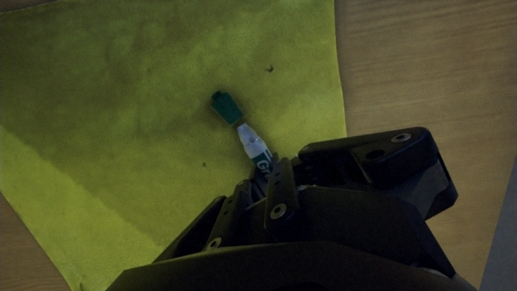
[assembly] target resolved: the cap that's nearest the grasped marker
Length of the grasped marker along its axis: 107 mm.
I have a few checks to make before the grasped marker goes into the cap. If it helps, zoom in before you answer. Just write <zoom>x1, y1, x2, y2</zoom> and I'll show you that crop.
<zoom>200, 90, 300, 190</zoom>
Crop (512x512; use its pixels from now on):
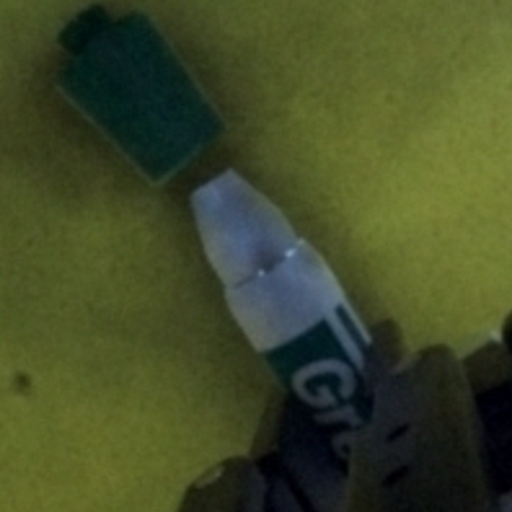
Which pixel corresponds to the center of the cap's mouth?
[192, 157]
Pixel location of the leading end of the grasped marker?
[210, 181]
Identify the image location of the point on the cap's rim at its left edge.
[159, 186]
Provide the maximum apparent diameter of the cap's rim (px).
88
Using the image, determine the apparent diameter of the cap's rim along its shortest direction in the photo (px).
1
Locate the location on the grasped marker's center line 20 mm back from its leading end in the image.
[275, 283]
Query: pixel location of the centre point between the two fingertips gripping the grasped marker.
[359, 397]
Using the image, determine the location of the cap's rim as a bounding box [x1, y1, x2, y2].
[159, 129, 226, 186]
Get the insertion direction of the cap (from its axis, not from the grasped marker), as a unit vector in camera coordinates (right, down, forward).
[-0.63, -0.75, -0.21]
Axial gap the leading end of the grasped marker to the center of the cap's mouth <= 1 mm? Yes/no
No
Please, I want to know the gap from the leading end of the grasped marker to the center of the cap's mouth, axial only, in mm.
5
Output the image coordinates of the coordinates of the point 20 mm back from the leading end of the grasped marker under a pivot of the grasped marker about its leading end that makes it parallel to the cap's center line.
[287, 273]
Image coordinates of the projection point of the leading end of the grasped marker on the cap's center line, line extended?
[211, 179]
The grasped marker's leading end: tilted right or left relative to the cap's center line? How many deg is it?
7° right
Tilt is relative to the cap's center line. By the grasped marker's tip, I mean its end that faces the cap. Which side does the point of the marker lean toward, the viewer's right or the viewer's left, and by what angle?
The viewer's right, 7°
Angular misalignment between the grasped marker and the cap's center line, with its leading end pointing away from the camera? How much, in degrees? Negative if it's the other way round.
2
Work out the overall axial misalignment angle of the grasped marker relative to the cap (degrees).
8
